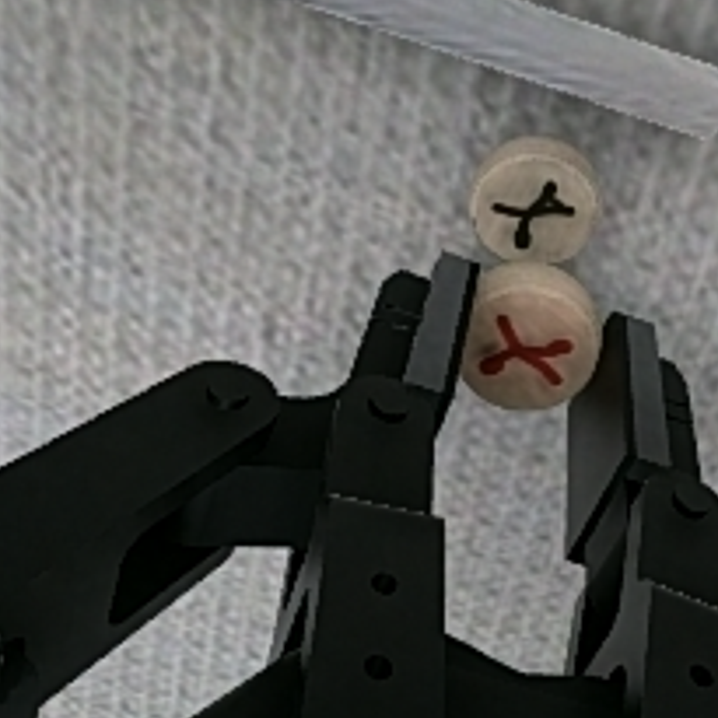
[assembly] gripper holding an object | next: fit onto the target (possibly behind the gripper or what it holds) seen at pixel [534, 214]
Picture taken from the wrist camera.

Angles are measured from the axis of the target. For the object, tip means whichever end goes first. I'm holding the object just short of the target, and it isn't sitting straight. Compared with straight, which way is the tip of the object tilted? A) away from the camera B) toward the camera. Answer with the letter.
A
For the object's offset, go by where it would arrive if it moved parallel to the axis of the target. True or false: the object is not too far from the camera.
False
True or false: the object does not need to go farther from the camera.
True
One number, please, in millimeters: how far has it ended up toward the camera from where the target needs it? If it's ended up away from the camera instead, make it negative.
-8 mm
